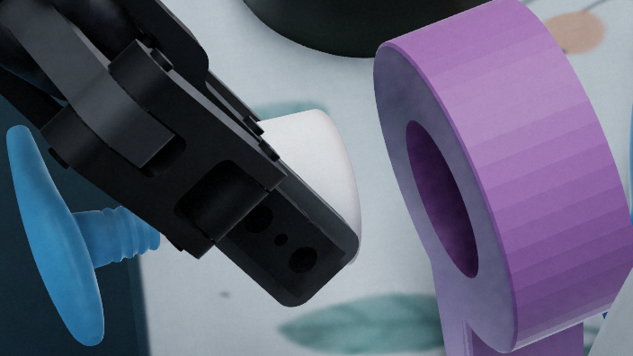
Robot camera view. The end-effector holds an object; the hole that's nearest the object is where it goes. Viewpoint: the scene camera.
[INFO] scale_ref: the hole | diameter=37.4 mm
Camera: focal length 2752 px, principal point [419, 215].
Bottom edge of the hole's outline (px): [473, 278]
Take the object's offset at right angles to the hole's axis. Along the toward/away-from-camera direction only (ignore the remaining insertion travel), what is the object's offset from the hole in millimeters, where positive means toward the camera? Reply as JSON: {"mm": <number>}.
{"mm": -2.8}
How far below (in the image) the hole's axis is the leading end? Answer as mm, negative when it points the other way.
-11.5
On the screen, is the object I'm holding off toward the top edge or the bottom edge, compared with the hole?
top
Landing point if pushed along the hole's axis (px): [419, 152]
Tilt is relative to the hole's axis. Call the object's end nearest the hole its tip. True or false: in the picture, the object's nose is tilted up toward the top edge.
False
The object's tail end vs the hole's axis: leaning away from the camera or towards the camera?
Towards
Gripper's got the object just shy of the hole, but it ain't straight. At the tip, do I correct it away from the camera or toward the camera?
Toward
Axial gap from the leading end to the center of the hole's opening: 21.1 mm
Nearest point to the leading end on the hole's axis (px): [354, 234]
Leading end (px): [333, 187]
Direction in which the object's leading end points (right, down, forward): [0.92, -0.21, 0.33]
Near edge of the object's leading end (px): [356, 178]
